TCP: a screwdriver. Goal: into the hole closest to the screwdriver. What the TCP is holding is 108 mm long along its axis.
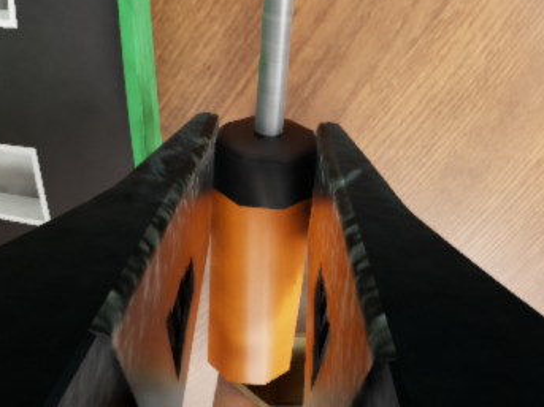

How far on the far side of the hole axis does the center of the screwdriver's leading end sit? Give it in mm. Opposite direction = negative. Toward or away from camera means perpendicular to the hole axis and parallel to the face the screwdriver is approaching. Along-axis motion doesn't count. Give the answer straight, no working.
+3.0
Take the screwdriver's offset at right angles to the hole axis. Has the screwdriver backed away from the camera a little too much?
Yes
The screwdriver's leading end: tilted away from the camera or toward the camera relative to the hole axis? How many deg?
toward, 1 degree
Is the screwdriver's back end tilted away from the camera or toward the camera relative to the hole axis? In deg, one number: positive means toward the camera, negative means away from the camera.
-1
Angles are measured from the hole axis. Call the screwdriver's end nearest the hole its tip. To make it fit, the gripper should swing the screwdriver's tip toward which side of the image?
Right
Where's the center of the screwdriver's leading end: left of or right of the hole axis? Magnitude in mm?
left, 9.2 mm
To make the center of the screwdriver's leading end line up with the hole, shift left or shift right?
right
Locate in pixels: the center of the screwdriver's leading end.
(249, 357)
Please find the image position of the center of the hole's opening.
(290, 369)
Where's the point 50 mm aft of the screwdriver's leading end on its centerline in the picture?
(264, 182)
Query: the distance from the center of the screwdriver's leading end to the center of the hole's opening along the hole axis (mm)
1.7 mm
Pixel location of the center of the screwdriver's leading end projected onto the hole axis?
(290, 365)
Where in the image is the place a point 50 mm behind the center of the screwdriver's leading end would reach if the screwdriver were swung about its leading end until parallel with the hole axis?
(237, 183)
